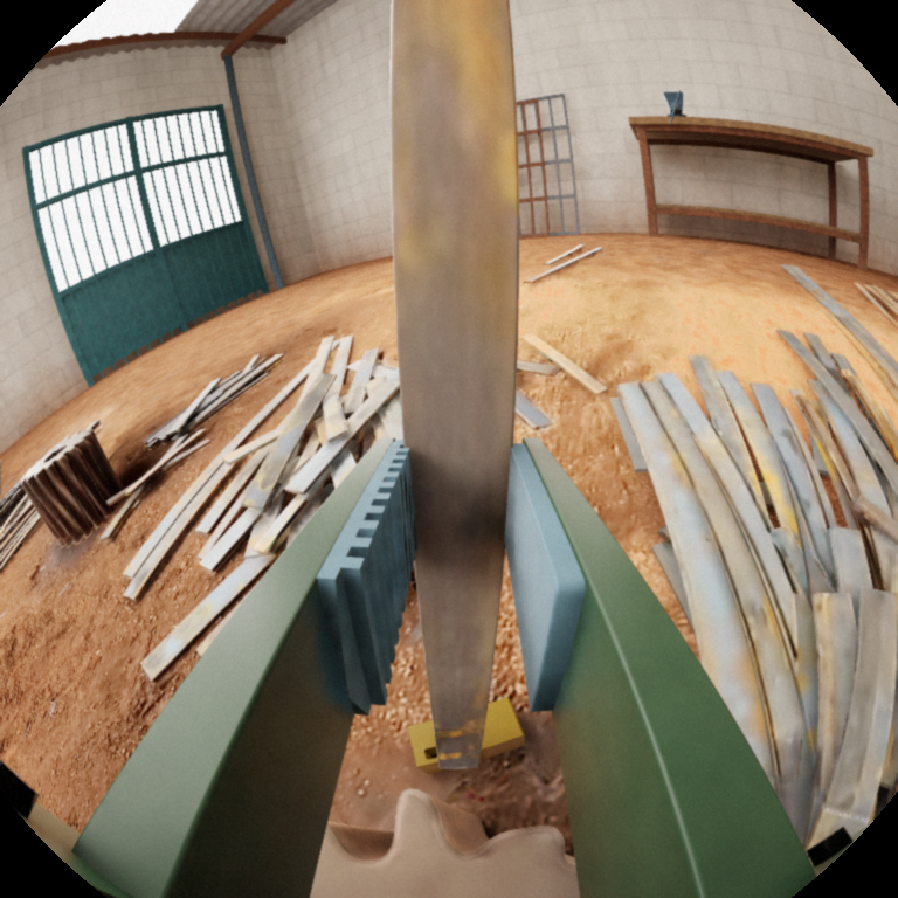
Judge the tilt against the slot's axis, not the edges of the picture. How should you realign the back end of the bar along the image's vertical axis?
Tilt it down
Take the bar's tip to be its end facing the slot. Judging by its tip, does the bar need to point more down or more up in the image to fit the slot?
up
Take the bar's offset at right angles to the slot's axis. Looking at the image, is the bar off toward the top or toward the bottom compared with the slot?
It's off toward the bottom of the image.
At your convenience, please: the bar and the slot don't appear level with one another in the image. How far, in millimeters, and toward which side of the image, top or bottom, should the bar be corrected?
Toward the top, 10 mm
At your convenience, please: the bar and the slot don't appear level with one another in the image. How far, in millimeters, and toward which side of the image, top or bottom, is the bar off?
Toward the bottom, 10 mm
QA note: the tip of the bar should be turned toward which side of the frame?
Right
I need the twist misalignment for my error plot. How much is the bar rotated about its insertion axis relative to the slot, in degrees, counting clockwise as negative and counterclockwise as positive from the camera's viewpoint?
-13°
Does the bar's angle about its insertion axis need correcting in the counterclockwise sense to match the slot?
Yes.
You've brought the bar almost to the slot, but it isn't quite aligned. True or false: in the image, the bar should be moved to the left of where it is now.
True
